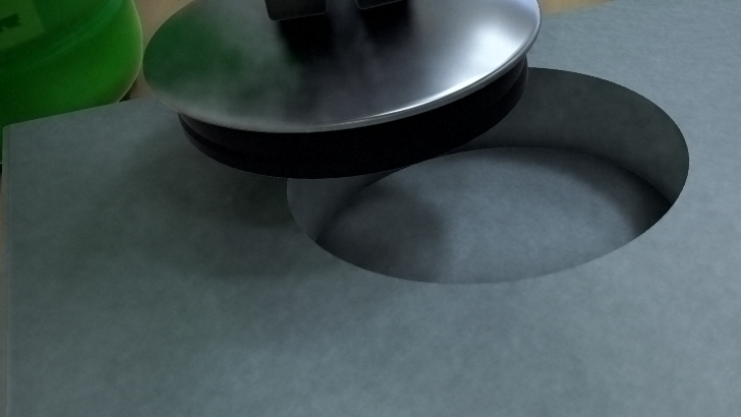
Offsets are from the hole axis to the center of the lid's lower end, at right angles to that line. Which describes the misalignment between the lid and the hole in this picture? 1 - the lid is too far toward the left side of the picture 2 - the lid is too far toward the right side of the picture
1
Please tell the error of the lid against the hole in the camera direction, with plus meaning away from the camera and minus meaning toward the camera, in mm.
+6.9 mm
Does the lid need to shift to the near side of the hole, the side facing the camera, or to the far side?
near
